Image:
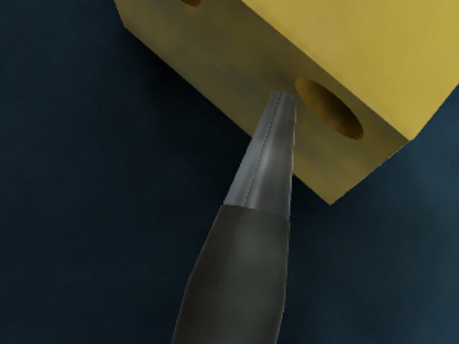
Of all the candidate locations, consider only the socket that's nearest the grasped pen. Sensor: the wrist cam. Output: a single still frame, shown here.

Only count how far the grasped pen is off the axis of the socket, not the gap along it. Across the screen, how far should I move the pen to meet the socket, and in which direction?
5 mm to the right
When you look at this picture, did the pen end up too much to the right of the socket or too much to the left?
left
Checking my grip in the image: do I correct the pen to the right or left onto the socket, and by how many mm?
Right, 5 mm
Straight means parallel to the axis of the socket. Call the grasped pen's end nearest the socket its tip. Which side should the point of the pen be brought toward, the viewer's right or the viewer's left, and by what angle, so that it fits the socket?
The viewer's right, 27°
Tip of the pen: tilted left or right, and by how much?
Left by 27°
